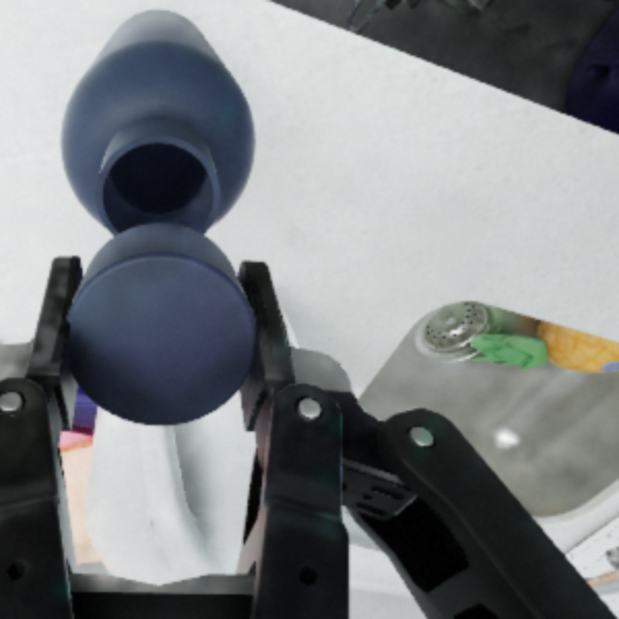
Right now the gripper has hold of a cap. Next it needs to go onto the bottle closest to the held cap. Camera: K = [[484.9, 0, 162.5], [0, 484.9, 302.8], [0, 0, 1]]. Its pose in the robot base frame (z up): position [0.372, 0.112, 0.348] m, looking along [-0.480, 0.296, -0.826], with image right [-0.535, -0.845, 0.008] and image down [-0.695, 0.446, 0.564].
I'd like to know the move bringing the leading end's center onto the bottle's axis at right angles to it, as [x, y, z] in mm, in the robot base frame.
[15.7, -9.3, 0.0]
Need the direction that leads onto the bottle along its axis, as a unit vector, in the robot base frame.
[0.00, 0.00, -1.00]
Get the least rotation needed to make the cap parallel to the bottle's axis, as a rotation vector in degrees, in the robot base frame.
[-6, -10, 0]
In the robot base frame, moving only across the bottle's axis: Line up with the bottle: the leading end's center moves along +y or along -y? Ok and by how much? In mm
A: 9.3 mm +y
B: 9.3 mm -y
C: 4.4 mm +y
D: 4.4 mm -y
B
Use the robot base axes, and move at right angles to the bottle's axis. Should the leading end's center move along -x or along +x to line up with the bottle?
+x
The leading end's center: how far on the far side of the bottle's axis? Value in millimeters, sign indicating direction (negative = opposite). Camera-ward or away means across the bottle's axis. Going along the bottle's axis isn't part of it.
18.2
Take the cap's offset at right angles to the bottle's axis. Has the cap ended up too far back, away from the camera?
Yes
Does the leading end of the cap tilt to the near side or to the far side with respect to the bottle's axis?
far side
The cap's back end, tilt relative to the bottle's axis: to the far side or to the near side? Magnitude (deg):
near side, 11.9°
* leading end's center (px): (160, 299)
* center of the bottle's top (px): (158, 199)
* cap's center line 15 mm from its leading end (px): (160, 322)
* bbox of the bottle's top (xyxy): [95, 134, 221, 254]
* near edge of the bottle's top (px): (157, 134)
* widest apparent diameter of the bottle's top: 126 px
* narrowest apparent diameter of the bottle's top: 118 px
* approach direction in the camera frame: [-0.01, -0.56, 0.83]
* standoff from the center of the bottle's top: 25.4 mm
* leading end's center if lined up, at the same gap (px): (158, 238)
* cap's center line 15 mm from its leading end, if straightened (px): (160, 333)
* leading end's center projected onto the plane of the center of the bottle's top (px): (160, 254)
